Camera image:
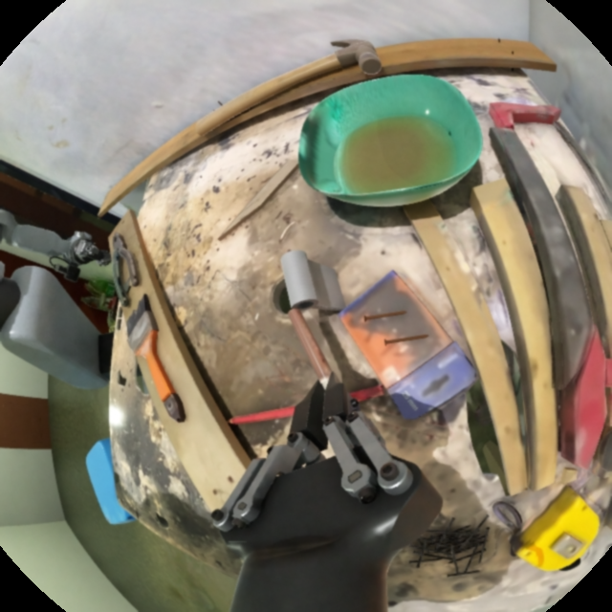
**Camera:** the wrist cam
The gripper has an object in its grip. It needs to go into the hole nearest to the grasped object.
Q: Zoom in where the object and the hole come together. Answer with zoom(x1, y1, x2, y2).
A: zoom(250, 270, 350, 370)
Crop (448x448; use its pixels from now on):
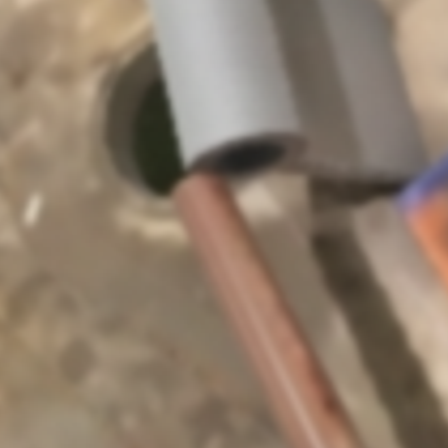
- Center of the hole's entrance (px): [248, 158]
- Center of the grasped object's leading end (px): [194, 183]
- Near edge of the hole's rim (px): [246, 145]
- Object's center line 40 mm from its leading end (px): [300, 394]
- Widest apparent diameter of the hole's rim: 76 px
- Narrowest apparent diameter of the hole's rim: 26 px
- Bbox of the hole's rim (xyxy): [211, 142, 285, 174]
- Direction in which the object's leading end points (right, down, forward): [-0.44, -0.84, 0.33]
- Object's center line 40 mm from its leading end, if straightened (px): [247, 413]
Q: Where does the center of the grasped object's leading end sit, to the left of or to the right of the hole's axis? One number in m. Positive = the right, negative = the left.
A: -0.0098
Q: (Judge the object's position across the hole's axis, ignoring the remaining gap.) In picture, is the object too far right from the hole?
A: No
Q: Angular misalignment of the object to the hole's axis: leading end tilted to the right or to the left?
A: Left
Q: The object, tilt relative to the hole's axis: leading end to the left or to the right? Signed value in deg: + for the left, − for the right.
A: +13
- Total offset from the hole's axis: 0.0098 m
